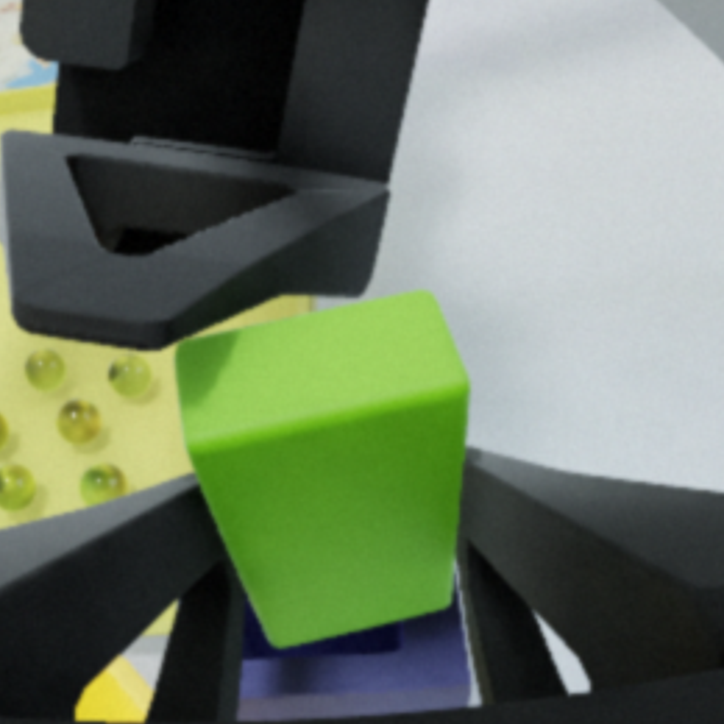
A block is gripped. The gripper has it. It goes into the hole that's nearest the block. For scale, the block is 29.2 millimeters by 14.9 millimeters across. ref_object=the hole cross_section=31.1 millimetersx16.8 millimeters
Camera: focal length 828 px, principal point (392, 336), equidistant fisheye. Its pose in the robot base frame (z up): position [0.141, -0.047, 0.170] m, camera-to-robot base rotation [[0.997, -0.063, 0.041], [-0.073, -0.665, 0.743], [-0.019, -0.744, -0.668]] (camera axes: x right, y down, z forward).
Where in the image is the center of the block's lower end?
(352, 591)
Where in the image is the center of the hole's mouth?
(309, 613)
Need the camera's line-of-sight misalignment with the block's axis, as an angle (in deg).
24°
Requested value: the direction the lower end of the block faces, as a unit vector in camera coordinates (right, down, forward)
[0.02, 0.65, 0.76]
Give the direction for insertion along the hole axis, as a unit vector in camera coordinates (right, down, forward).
[0.02, 0.74, 0.67]
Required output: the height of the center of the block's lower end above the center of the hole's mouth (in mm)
9.5 mm
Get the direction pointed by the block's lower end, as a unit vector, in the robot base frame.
[0.01, 0.13, -0.99]
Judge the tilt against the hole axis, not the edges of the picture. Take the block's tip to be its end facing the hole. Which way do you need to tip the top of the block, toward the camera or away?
away
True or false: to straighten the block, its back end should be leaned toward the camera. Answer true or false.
false
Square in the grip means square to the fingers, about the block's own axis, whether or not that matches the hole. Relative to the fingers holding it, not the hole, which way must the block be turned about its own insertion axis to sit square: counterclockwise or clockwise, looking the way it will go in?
Clockwise
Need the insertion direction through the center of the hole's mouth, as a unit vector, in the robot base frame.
[0.00, 0.00, -1.00]
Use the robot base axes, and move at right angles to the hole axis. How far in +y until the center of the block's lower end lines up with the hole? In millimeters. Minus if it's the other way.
1.7
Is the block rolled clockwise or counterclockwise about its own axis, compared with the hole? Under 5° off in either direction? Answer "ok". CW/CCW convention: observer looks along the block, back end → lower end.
counterclockwise
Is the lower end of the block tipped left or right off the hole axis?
right
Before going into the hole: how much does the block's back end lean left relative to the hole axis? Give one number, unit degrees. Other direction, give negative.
2
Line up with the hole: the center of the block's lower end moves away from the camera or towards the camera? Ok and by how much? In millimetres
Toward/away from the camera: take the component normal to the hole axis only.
away, 2.5 mm
